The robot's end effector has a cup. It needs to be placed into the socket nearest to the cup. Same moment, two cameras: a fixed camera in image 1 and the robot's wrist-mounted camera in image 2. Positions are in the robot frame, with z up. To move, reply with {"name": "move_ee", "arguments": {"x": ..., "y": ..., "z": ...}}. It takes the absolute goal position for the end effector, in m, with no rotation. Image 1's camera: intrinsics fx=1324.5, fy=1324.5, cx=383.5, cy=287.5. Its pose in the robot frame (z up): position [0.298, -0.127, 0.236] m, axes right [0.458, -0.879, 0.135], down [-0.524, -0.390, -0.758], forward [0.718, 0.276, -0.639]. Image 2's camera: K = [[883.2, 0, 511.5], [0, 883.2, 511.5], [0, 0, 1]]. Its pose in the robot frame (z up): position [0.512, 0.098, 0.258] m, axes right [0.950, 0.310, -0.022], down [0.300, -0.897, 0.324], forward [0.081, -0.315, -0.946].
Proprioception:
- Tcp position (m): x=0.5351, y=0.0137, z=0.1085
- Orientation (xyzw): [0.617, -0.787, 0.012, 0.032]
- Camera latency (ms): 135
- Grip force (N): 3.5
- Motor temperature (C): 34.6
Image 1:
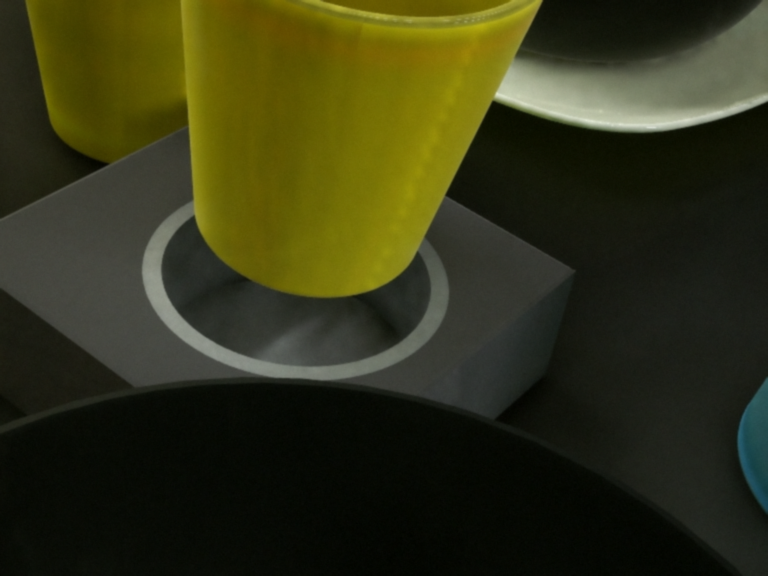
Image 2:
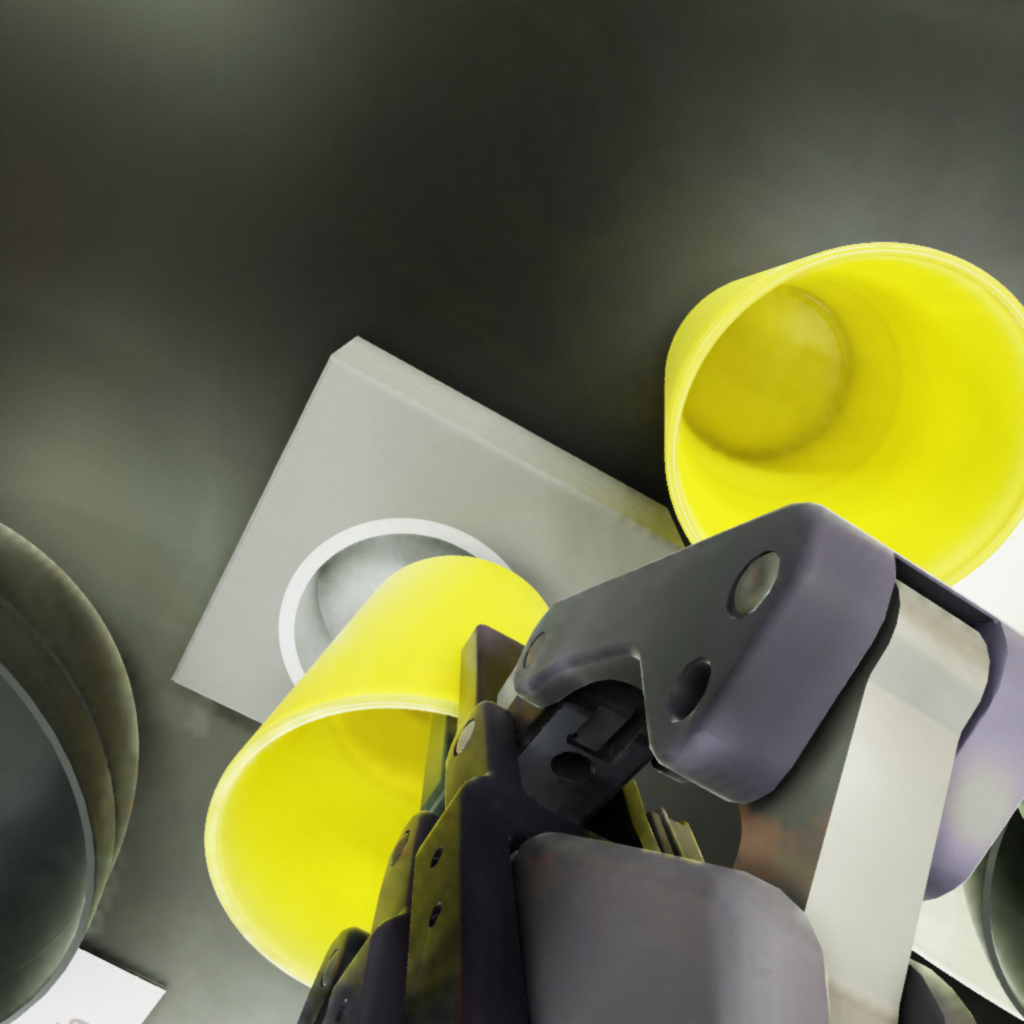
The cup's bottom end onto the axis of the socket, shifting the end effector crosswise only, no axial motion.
{"name": "move_ee", "arguments": {"x": 0.5213, "y": 0.0079, "z": 0.1085}}
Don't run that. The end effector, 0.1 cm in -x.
{"name": "move_ee", "arguments": {"x": 0.5341, "y": 0.0137, "z": 0.1085}}
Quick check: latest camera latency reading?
135 ms
